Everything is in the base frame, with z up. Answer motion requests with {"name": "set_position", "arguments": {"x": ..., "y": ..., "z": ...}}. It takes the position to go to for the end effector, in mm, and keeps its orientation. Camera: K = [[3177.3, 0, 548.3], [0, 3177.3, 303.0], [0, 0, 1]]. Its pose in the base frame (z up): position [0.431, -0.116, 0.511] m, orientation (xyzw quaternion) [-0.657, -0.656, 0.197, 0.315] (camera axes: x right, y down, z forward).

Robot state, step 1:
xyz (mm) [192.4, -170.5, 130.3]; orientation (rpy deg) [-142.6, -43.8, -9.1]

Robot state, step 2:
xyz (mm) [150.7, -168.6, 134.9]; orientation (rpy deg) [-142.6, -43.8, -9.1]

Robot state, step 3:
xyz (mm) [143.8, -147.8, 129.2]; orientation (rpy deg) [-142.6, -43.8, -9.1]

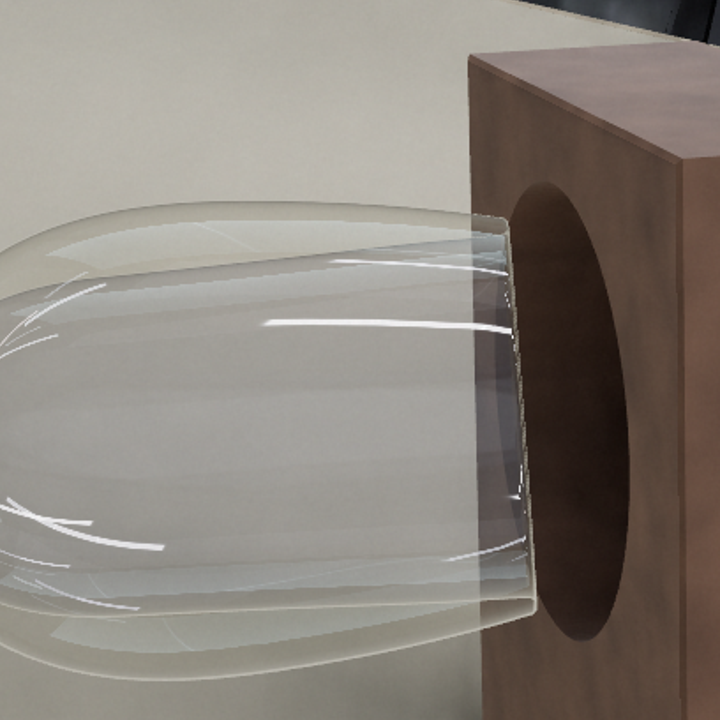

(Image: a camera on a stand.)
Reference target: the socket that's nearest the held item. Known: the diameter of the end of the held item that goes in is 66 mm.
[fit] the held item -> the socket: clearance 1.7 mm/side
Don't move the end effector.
{"name": "set_position", "arguments": {"x": 143.8, "y": -147.8, "z": 129.2}}
